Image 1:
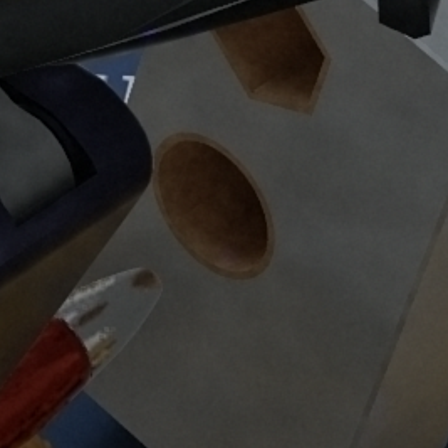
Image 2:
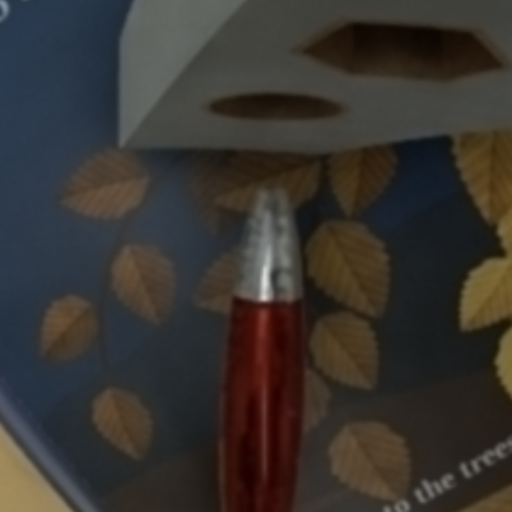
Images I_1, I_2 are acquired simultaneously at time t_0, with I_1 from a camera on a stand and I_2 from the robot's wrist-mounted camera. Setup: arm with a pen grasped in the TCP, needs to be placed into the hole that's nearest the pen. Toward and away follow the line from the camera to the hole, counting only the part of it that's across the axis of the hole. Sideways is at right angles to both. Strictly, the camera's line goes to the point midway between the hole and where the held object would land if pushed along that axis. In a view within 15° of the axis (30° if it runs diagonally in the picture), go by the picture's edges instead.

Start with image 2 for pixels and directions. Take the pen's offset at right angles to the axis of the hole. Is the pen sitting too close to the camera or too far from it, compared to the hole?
Too far
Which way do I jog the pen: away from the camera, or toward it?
toward
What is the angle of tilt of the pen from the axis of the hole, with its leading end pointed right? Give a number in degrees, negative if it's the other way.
1.6
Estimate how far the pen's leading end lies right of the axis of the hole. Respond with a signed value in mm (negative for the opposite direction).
-0.4
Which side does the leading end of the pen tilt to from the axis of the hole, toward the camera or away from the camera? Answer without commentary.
toward
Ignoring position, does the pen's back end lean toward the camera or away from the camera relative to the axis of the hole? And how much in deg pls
away, 4.7 degrees
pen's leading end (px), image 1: (151, 279)
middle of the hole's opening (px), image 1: (212, 206)
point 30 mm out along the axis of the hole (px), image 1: (34, 328)
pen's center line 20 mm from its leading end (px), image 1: (30, 371)
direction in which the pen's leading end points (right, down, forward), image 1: [0.69, -0.52, 0.50]
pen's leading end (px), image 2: (272, 188)
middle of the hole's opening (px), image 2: (275, 108)
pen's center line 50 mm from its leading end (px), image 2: (258, 501)
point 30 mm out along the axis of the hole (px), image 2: (272, 334)
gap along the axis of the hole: 10.4 mm
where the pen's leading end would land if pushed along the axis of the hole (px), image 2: (273, 114)
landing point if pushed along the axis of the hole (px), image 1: (212, 238)
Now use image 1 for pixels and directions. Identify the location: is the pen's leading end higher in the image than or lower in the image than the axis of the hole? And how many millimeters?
lower, 3.0 mm
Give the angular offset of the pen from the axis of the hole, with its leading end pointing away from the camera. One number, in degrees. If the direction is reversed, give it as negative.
-4.5
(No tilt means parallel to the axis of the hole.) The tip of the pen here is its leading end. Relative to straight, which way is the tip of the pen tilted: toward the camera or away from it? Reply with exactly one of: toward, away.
toward
